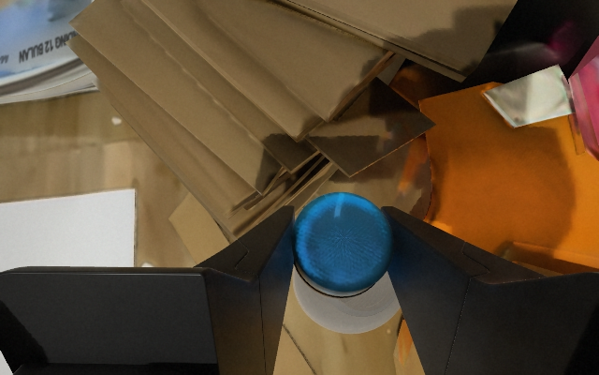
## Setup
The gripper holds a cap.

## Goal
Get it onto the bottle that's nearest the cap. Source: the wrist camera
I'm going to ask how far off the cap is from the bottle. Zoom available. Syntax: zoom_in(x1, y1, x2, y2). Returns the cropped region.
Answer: zoom_in(240, 130, 480, 370)
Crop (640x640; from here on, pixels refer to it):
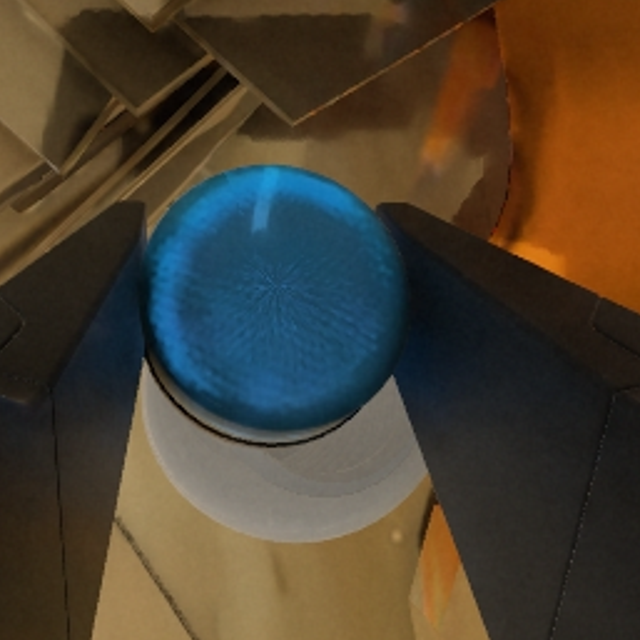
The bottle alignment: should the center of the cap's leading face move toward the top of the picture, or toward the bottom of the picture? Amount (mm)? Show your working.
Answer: Leading end at [261, 319], bottle at [330, 388]
Gap along the axis ≈ 14.8 mm
Pushed straight on, it lands at [251, 322]
Its miss has a component of 65.9 px toward the top of the picture
Scale that way ≈ 7.07 px/mm
Offset = 65.9 / 7.07 = 9.3 mm
Answer: down, 9.3 mm
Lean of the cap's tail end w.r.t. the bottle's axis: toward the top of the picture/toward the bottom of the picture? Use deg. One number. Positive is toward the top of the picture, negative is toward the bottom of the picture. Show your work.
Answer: Leading end at [261, 319]
10 mm back along its center line: [270, 299]
If it were straight, that would be at [269, 317]
The difference has a component of 18.2 px toward the top of the picture
At about 8.63 px/mm, that's 18.2 / 8.63 = 2.1 mm
Its tail end leans asin(2.1 / 10) = 12° that way, so its leading end points toward the bottom of the picture
Answer: +12
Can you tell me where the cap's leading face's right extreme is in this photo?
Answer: [384, 320]
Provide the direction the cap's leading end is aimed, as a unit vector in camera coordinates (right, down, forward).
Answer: [0.00, 0.42, 0.91]
